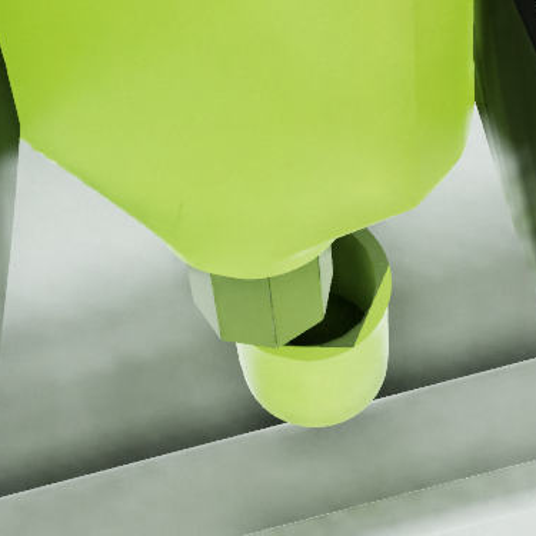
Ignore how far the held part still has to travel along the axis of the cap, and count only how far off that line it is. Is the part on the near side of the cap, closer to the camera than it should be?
Yes

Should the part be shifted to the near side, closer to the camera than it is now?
No

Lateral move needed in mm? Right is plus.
4.7 mm

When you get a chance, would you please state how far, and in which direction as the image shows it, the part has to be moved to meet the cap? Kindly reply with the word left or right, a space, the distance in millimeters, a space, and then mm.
right 4.7 mm

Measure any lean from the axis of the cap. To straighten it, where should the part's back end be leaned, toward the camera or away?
It should be leaned toward the camera.

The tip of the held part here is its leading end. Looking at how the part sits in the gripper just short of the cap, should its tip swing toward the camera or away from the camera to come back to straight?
Its tip should swing 5° away from the camera.

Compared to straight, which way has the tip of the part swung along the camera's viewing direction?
Toward the camera
